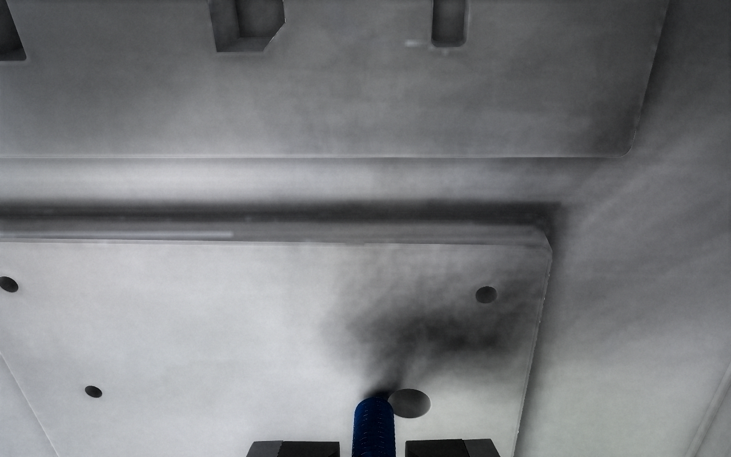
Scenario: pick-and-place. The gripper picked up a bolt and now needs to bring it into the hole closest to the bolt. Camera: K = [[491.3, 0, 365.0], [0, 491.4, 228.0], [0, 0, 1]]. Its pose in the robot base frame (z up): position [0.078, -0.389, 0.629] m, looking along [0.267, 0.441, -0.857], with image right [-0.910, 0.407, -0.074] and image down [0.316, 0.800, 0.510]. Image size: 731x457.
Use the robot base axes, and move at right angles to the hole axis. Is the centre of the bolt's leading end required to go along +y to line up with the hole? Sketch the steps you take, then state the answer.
Move right ≈ 7.2 mm, along [-0.91, 0.40, 0.00]
Move to the far side ≈ -0.7 mm, along [0.40, 0.91, 0.00]
y: 7.2 × 0.4 + -0.7 × 0.91 = 2.2 mm
Final answer: Yes
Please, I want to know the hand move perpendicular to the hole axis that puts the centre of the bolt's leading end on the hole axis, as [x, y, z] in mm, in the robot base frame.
[-6.9, 2.3, 0.0]
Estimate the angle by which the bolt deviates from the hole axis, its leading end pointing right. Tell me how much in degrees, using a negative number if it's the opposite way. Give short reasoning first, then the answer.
Leading end at [374, 412]
10 mm back along its center line: [373, 446]
If it were straight, that would be at [371, 455]
The difference has a component of 2.7 px right
At about 5.29 px/mm, that's 2.7 / 5.29 = 0.5 mm
Its rear end leans asin(0.5 / 10) = 3° that way, so its leading end points left
Final answer: -3
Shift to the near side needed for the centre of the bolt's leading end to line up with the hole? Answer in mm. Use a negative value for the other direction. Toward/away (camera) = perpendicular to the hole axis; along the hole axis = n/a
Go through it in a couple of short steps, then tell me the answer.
Leading end at [374, 412], hole at [409, 404]
Gap along the axis ≈ 2.0 mm
Pushed straight in, it lands at [374, 404]
Its miss has a component of 2.2 px to the far side
Scale that way ≈ 3.22 px/mm
Offset = 2.2 / 3.22 = 0.7 mm
Final answer: 0.7
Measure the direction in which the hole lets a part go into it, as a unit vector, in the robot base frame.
[0.00, 0.00, -1.00]
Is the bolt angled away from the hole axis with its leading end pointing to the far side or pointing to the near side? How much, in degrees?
Far side, 15°
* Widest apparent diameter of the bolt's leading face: 39 px
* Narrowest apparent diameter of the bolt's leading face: 33 px
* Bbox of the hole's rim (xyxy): [387, 389, 430, 418]
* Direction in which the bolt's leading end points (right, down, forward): [0.02, -0.28, 0.96]
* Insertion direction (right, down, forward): [0.07, -0.51, 0.86]
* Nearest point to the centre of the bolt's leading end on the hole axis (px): [409, 412]
